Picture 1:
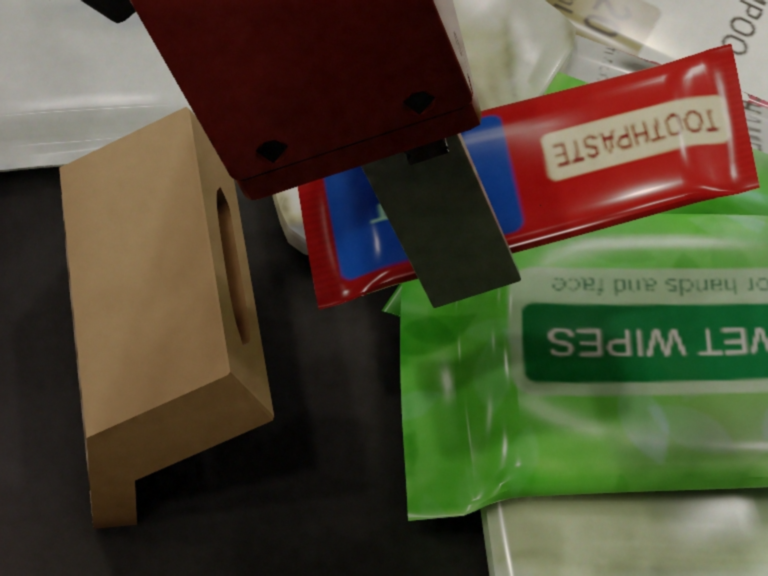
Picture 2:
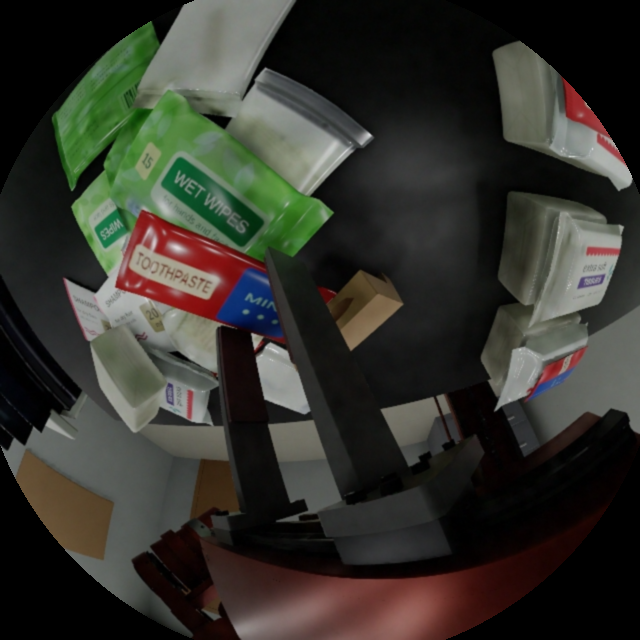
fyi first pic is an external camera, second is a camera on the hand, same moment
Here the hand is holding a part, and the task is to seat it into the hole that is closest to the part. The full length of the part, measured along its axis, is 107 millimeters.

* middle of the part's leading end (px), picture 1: (303, 231)
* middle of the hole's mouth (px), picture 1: (232, 264)
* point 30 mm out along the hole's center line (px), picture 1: (345, 212)
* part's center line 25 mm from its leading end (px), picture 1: (408, 202)
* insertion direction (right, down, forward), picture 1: [-0.89, 0.40, 0.24]
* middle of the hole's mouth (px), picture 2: (326, 323)
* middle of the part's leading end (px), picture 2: (310, 321)
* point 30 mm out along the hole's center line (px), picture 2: (291, 318)
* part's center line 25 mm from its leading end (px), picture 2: (272, 307)
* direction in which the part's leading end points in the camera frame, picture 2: [0.76, 0.28, 0.59]
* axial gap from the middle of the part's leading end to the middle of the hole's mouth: 20.7 mm
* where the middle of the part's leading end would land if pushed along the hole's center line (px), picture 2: (333, 324)
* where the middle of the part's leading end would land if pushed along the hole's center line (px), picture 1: (225, 267)
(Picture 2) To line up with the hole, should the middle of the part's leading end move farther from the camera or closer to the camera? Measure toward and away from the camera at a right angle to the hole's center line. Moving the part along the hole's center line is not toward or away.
farther
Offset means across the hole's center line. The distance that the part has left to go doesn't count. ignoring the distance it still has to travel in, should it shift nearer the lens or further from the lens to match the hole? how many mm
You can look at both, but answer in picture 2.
further from the lens, 5.6 mm
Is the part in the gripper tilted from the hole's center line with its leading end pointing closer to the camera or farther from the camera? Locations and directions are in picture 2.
closer
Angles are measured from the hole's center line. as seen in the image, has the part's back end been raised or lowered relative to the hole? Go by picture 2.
it's been raised.
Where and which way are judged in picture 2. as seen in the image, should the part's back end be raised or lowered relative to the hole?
it should be lowered.
